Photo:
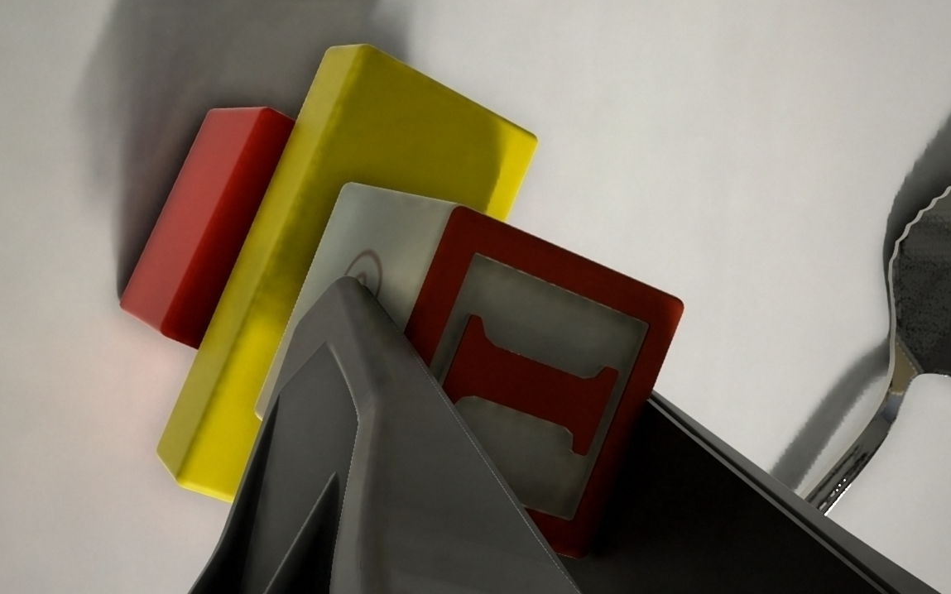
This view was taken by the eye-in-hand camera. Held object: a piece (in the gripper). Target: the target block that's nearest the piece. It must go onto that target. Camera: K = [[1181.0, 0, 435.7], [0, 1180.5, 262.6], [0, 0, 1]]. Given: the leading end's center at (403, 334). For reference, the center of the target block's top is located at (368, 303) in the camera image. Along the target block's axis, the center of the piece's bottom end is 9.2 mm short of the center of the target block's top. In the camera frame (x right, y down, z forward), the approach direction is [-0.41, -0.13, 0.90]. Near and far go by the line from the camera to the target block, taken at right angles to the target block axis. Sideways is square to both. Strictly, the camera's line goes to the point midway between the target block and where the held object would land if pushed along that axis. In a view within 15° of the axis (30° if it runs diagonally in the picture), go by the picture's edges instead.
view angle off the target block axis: 23.3°
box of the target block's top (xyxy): [173, 41, 545, 549]
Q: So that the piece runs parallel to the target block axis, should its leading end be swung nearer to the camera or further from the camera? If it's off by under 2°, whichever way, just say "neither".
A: neither
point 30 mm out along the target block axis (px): (471, 348)
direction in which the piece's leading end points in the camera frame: [-0.42, -0.15, 0.90]
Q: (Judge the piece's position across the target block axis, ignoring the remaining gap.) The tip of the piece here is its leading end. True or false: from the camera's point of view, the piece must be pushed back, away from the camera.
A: False
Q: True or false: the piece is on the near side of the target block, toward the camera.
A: False
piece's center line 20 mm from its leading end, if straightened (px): (476, 368)
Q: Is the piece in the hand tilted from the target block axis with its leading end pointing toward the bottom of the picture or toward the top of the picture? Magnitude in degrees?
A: 1.0° up
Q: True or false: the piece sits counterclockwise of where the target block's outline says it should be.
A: True.
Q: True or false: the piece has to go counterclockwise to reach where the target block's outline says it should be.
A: False.
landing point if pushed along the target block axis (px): (376, 321)
